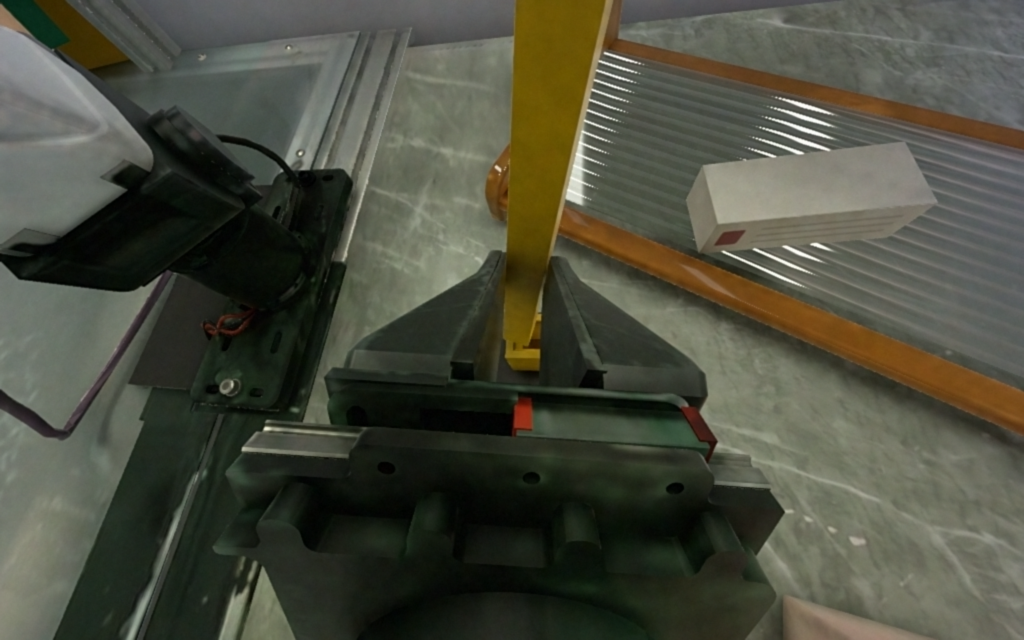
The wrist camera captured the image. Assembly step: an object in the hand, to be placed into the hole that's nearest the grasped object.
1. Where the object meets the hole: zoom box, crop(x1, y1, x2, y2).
crop(470, 270, 570, 370)
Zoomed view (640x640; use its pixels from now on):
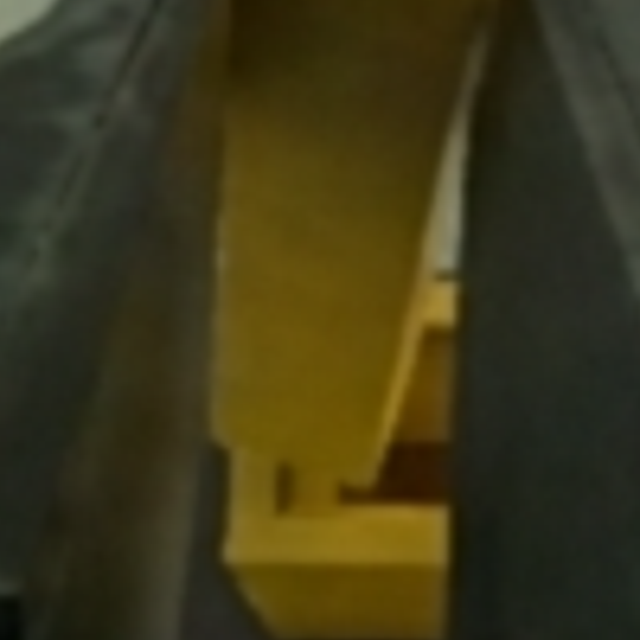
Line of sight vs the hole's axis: 19°
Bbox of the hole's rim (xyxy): [280, 328, 481, 515]
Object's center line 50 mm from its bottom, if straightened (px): (218, 161)
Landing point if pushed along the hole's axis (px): (319, 417)
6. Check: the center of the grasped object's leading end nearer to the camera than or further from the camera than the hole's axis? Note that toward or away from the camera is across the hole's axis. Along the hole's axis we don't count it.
Further
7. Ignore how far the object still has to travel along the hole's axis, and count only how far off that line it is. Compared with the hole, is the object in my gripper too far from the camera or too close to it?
It's too far from the camera.
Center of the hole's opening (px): (381, 419)
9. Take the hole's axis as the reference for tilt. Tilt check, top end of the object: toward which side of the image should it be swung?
Left
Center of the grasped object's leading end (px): (314, 404)
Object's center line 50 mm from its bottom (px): (355, 119)
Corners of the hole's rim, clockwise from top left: (290, 328), (481, 328), (477, 515), (280, 512)
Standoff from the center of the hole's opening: 3.7 mm
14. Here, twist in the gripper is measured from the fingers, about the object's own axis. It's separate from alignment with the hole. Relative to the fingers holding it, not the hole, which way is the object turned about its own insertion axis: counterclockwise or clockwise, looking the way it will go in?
Clockwise
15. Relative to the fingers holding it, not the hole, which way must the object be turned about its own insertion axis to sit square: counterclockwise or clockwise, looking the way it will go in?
Counterclockwise
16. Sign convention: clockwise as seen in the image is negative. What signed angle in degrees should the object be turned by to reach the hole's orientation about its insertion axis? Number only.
15
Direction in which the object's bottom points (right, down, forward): [-0.04, 0.41, 0.91]
